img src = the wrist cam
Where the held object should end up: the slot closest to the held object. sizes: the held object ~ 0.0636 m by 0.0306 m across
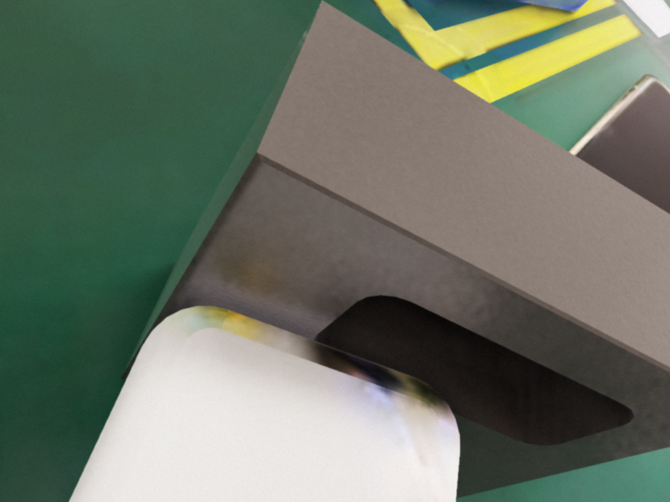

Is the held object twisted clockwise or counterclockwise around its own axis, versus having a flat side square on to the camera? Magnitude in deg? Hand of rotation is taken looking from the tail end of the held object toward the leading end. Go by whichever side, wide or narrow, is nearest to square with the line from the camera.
clockwise, 11°

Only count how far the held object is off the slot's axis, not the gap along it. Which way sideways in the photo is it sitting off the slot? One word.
left

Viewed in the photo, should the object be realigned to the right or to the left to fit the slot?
Right

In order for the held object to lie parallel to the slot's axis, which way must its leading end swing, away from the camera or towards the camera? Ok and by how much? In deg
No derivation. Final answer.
0°

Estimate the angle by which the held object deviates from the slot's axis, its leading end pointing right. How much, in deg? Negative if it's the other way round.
0

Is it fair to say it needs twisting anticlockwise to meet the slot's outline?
No

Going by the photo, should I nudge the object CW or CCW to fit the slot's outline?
Nudge it 8° CW.

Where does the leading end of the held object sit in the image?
(308, 362)

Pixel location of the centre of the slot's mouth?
(471, 381)

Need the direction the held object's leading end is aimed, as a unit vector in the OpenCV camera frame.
[0.20, -0.77, 0.61]

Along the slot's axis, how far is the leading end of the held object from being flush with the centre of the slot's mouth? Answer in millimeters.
2.6 mm

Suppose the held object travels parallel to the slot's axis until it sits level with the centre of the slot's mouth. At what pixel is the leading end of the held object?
(311, 351)

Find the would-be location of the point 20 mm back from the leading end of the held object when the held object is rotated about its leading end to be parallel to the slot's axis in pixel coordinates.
(283, 455)
